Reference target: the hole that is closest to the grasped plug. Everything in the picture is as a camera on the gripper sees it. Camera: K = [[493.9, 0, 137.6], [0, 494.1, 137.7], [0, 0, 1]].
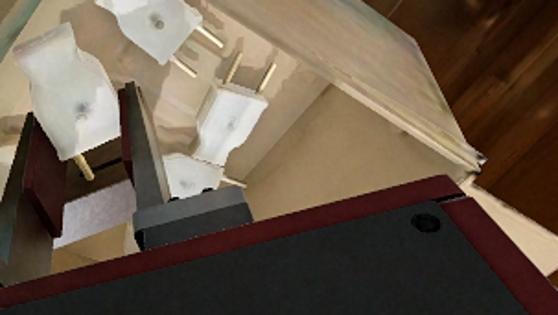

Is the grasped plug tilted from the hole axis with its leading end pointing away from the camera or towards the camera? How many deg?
9 degrees away
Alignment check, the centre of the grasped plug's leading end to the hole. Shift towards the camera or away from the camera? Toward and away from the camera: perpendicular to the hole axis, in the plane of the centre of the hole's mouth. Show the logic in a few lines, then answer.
Leading end at [113, 167], hole at [105, 165]
Gap along the axis ≈ 1.3 mm
Pushed straight in, it lands at [114, 170]
Its miss has a component of 8.9 px towards the camera
Scale that way ≈ 1.28 px/mm
Offset = 8.9 / 1.28 = 7.0 mm
=> Away
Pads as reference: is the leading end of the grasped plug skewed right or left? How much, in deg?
4 degrees right
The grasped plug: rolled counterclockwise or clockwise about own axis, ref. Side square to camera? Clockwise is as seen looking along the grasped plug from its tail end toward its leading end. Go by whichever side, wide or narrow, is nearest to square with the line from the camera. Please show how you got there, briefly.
Across its leading end, its midline runs from [87, 179] to [139, 156]
Square to the camera, that would run from [88, 182] to [138, 153]
So it's rolled about 9° clockwise
=> Clockwise
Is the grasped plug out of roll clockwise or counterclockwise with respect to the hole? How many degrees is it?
5 degrees counterclockwise
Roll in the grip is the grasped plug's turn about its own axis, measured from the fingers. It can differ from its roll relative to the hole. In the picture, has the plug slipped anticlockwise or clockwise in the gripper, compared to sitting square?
anticlockwise
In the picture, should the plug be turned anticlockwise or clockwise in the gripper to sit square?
clockwise
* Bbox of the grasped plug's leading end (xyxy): [86, 153, 140, 182]
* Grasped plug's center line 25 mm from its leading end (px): [86, 121]
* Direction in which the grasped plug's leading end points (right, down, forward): [0.35, 0.70, 0.62]
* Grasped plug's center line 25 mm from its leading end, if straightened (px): [86, 115]
